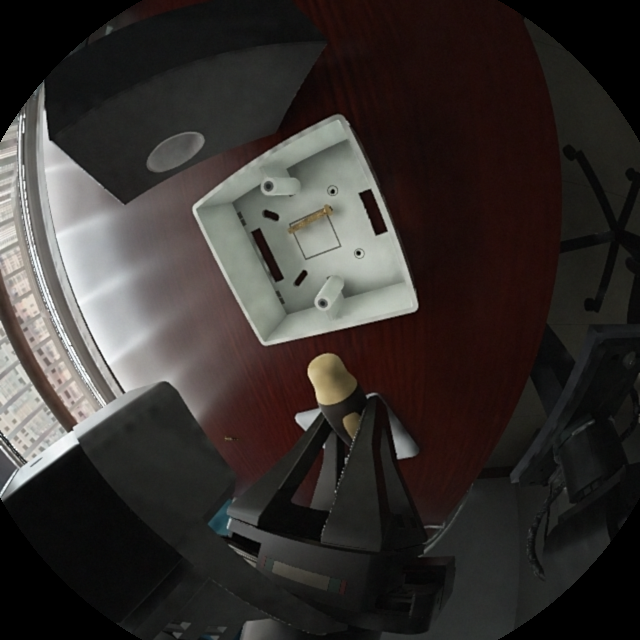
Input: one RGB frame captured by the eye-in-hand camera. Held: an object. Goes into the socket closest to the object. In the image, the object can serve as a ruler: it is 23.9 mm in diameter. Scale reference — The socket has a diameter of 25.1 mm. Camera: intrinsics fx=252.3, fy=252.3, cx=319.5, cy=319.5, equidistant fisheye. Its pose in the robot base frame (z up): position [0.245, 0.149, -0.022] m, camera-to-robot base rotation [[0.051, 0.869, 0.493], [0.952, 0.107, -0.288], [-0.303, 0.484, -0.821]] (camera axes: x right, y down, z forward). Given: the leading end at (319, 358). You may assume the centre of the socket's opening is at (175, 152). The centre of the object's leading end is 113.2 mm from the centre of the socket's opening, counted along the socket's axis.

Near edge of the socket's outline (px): (167, 140)
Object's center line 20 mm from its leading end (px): (337, 390)
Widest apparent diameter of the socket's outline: 59 px
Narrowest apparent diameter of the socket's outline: 26 px
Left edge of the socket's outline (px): (150, 168)
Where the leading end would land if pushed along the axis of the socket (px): (200, 138)
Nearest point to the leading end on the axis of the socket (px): (296, 371)
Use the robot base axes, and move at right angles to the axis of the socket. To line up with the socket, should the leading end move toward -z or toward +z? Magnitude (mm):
7 mm +z
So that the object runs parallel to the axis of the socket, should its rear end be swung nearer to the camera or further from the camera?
Further
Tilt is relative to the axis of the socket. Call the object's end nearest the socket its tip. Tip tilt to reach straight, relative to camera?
4° toward the camera.
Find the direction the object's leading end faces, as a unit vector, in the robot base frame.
[-0.90, -0.43, -0.07]
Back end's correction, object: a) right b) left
a
